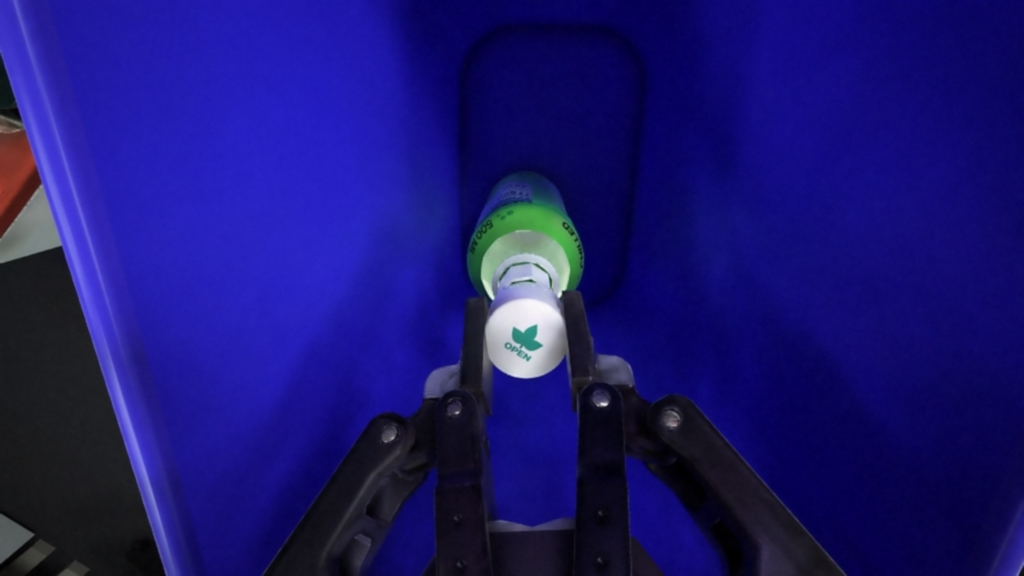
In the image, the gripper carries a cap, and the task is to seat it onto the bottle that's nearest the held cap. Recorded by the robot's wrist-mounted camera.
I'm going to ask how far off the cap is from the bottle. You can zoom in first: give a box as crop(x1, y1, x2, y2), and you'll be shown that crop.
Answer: crop(460, 250, 600, 390)
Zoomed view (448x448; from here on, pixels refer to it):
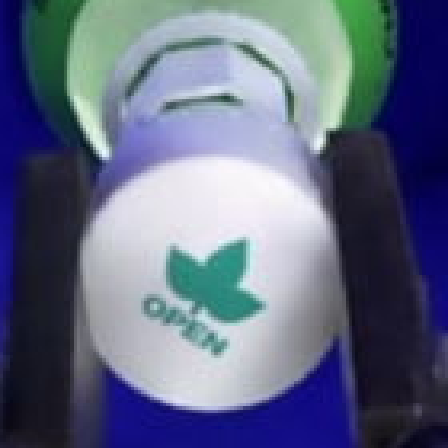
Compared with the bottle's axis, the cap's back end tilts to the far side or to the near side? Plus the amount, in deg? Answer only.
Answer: near side, 6°
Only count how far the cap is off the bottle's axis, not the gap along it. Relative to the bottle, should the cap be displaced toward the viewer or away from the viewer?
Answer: Away from the viewer
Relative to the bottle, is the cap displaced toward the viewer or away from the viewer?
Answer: Toward the viewer
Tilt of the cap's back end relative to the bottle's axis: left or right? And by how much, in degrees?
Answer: left, 1°
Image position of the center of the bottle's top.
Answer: (209, 166)
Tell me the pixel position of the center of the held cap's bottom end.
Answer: (212, 219)
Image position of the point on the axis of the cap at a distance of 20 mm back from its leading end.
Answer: (210, 284)
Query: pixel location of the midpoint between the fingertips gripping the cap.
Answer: (208, 186)
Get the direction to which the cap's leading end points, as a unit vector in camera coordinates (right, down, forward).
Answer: [0.05, -0.28, 0.96]
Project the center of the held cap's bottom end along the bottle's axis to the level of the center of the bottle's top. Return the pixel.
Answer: (212, 154)
